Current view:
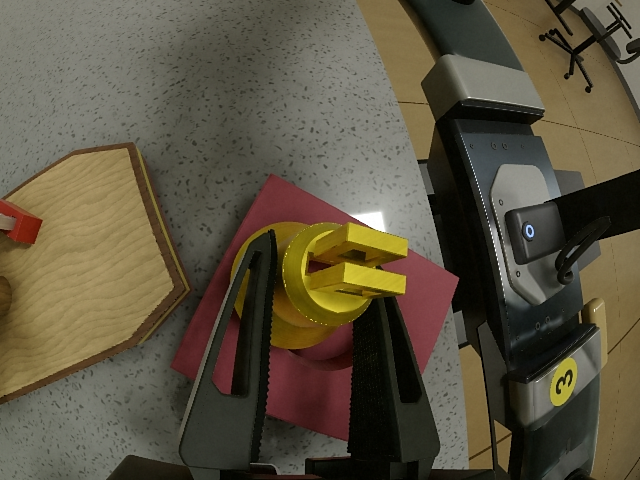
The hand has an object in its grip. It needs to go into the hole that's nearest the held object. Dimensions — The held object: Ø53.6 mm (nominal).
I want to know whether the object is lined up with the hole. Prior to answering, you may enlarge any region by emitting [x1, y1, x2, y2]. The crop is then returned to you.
[120, 140, 430, 450]
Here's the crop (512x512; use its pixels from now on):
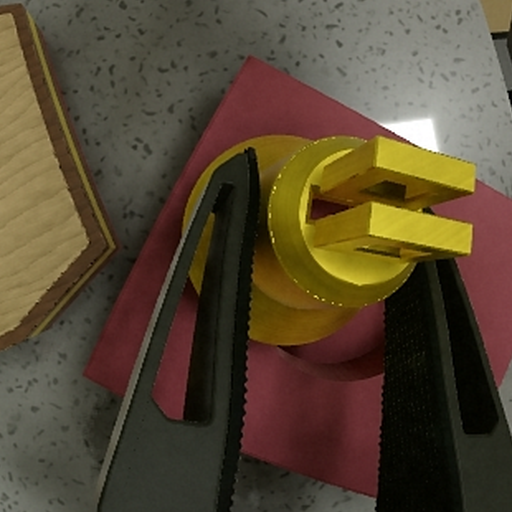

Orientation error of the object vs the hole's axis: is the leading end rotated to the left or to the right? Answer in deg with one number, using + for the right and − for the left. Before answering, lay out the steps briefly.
Leading end at [289, 238]
50 mm back along its center line: [390, 208]
If it were straight, that would be at [334, 228]
The difference has a component of 58.3 px to the right
At about 6.08 px/mm, that's 58.3 / 6.08 = 9.6 mm
Its tail end leans asin(9.6 / 50) = 11° that way, so its leading end points to the left
Answer: -11

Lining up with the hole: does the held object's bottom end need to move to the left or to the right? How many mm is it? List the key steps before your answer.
Leading end at [289, 238], hole at [350, 285]
Gap along the axis ≈ 9.5 mm
Pushed straight in, it lands at [284, 239]
Its miss has a component of 67.0 px to the left
Scale that way ≈ 3.62 px/mm
Offset = 67.0 / 3.62 = 18.5 mm
Answer: Right, 18.5 mm

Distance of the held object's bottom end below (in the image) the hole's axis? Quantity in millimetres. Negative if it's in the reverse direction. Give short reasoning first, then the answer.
Leading end at [289, 238], hole at [350, 285]
Gap along the axis ≈ 9.5 mm
Pushed straight in, it lands at [284, 239]
Its miss has a component of 46.5 px toward the top of the picture
Scale that way ≈ 3.66 px/mm
Offset = 46.5 / 3.66 = 12.7 mm
Answer: -12.7

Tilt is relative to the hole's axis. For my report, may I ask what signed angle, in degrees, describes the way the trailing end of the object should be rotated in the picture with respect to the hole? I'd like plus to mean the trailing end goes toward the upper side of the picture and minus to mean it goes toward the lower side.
-4°

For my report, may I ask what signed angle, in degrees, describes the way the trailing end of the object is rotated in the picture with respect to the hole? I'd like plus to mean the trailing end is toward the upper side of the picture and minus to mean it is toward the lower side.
+4°

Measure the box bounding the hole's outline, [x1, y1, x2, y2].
[252, 188, 440, 381]

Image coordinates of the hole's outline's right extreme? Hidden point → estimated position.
[441, 282]

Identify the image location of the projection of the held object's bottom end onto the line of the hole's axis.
[360, 287]

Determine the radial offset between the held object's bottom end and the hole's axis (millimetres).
22.5 mm
